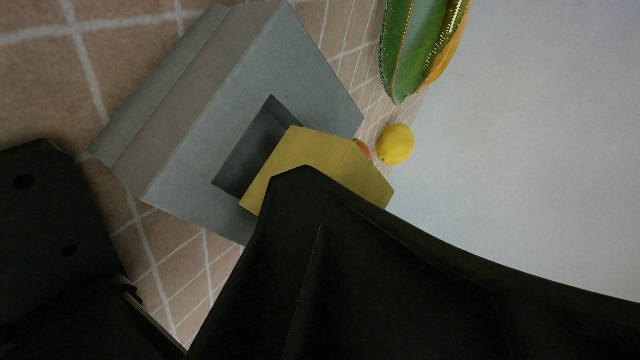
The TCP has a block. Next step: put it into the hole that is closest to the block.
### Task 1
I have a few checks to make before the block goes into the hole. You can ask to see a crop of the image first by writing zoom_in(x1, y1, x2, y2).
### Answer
zoom_in(150, 10, 450, 310)
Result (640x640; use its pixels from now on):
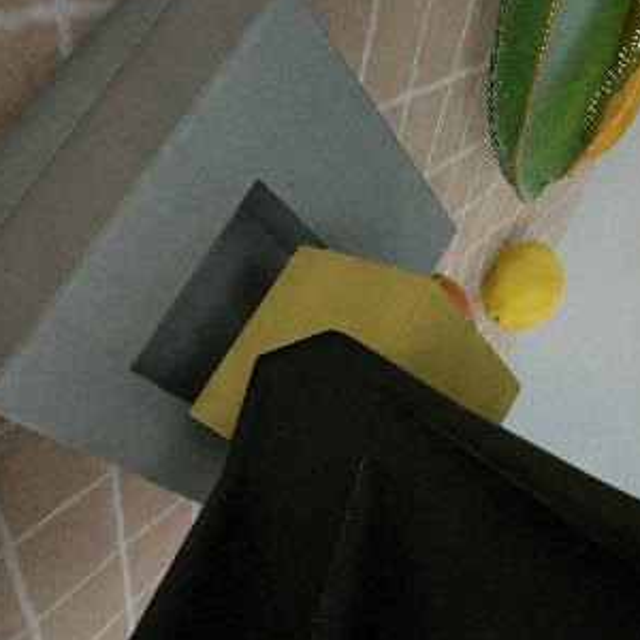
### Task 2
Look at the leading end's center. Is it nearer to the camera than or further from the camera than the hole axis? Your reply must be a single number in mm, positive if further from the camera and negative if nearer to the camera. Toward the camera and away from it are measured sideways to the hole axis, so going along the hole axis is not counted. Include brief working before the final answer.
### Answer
Leading end at (303, 370), hole at (269, 328)
Gap along the axis ≈ 5.2 mm
Pushed straight in, it lands at (287, 362)
Its miss has a component of 29.3 px further from the camera
Scale that way ≈ 3.98 px/mm
Offset = 29.3 / 3.98 = 7.4 mm
So: 7.4
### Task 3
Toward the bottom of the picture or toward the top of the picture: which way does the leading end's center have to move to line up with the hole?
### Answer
up
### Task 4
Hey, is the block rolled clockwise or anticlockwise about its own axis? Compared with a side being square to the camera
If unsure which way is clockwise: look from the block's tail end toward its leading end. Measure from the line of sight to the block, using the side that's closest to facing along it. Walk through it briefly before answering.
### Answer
Across its leading end, its midline runs from (253, 450) to (351, 293)
Square to the camera, that would run from (265, 455) to (341, 285)
So it's rolled about 11° clockwise
So: clockwise
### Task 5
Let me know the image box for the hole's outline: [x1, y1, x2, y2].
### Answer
[127, 174, 375, 457]
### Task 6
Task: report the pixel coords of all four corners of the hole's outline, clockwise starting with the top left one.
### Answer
(260, 174), (375, 297), (277, 457), (127, 369)
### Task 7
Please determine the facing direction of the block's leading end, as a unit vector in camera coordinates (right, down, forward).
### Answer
[-0.69, -0.27, 0.67]
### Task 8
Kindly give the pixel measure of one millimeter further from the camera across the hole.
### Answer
4.2
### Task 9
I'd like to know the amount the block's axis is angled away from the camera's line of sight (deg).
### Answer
43°
